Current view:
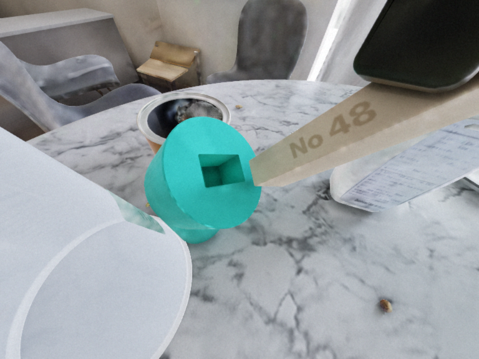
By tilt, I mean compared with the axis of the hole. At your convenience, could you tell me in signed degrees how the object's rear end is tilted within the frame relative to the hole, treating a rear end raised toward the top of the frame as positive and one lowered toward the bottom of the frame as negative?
+5.4°

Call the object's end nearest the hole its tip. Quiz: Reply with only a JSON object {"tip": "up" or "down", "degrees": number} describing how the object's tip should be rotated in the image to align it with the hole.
{"tip": "up", "degrees": 5.4}

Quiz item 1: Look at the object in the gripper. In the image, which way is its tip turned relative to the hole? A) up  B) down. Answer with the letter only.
B

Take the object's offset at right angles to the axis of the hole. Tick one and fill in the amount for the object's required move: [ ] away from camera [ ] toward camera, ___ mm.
Toward camera, 17.3 mm

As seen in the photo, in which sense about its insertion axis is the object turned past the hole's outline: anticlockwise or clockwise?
clockwise

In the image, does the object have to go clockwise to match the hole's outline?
No.

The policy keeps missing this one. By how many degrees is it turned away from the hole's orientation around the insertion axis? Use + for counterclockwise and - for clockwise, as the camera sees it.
-8.8°

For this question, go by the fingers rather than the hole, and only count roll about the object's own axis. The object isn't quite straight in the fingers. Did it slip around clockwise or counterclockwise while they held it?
It slipped around clockwise, 7.4 degrees.

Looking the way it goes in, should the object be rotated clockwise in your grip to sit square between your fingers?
No

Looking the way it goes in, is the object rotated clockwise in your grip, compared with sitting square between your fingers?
Yes

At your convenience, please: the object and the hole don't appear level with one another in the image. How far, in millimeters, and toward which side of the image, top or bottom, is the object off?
Toward the bottom, 12.1 mm

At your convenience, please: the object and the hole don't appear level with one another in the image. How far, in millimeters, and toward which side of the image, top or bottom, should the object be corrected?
Toward the top, 12.1 mm
